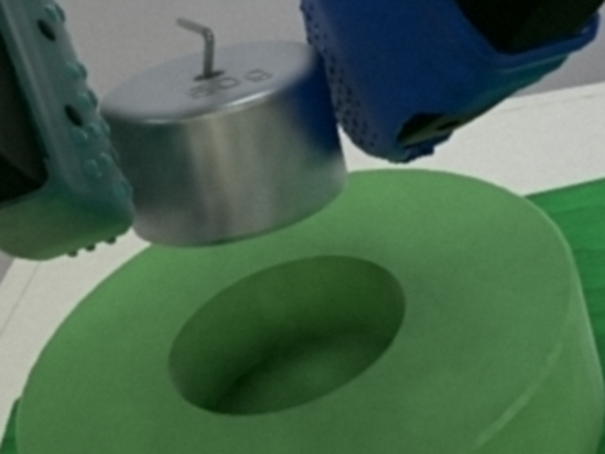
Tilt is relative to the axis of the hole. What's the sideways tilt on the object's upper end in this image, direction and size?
Right, 7.2°
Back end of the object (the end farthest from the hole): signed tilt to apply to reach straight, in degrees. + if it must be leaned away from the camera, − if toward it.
-9.8°
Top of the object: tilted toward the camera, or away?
Away
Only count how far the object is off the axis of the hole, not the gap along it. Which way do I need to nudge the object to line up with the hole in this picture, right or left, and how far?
Left, 0.6 mm
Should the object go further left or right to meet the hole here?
left
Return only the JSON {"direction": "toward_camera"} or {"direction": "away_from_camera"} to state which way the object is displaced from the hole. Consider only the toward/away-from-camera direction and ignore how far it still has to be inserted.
{"direction": "away_from_camera"}
